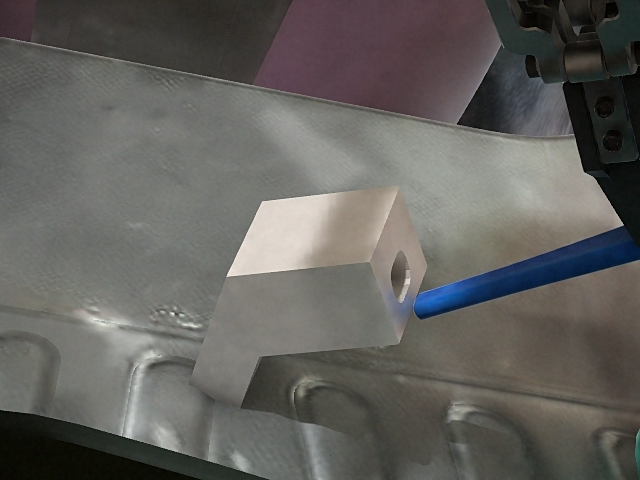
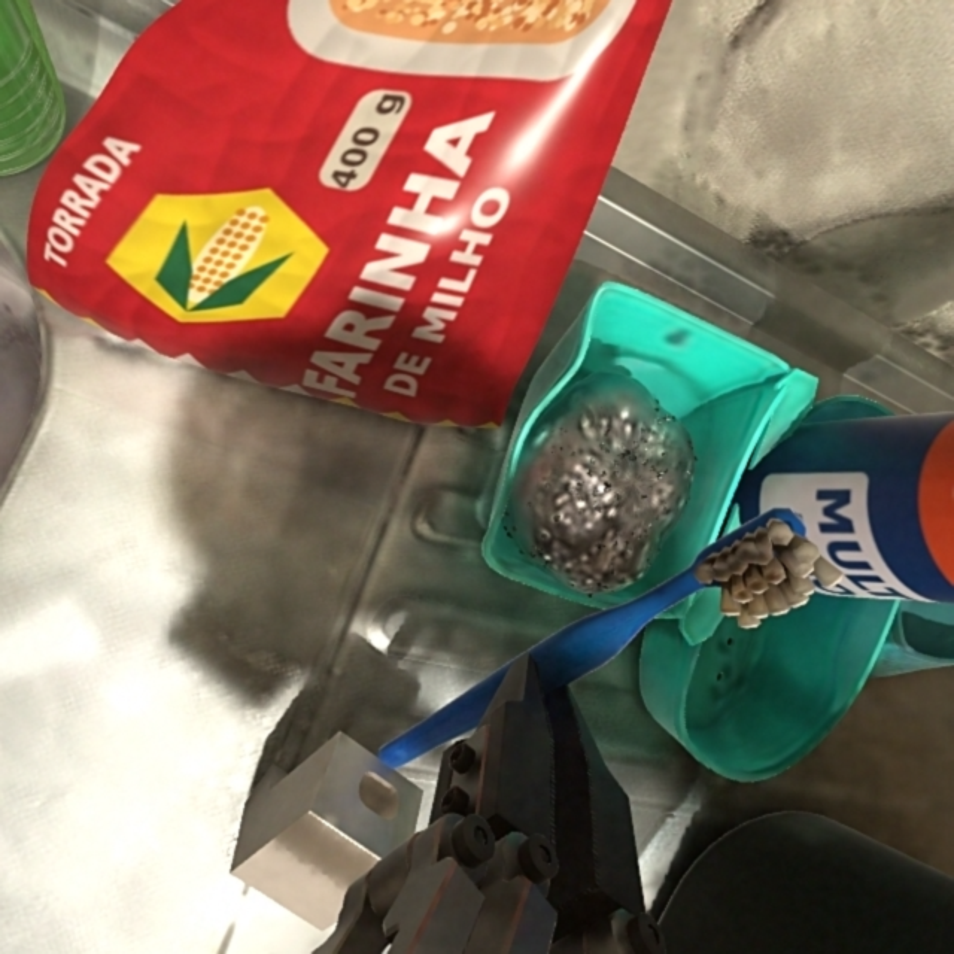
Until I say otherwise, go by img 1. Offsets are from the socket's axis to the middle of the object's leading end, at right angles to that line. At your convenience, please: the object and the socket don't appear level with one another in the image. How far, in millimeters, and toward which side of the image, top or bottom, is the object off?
Toward the bottom, 9.4 mm
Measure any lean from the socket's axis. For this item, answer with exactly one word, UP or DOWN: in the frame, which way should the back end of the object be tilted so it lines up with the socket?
DOWN
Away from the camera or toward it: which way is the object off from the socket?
away
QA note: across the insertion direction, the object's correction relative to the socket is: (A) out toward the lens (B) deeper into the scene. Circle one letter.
A
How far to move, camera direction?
8.5 mm toward the camera.
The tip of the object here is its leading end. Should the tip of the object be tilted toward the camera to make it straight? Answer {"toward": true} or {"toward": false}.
{"toward": true}
